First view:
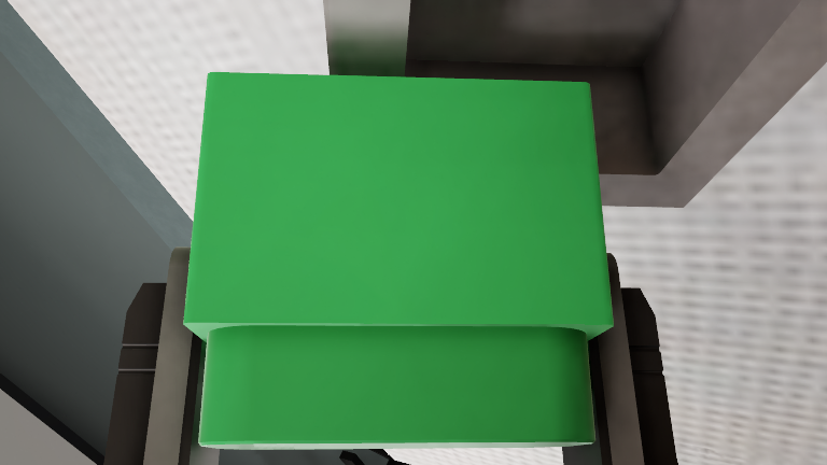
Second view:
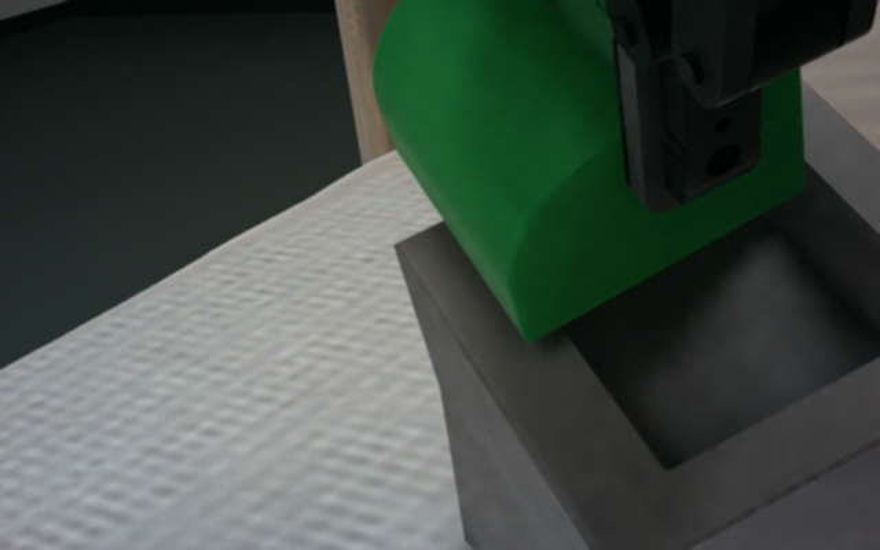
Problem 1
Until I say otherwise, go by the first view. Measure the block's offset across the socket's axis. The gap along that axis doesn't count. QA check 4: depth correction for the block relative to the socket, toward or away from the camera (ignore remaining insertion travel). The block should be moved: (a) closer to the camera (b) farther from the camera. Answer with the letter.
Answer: a
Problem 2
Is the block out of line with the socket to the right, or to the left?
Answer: left
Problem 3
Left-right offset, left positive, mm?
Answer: 33.8 mm
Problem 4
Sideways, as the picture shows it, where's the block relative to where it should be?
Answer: Too far left
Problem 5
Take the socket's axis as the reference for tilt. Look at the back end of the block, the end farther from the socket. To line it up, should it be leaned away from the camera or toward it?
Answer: Toward it
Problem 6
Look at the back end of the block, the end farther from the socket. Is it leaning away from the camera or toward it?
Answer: Away
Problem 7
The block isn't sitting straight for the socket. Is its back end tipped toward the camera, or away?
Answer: Away
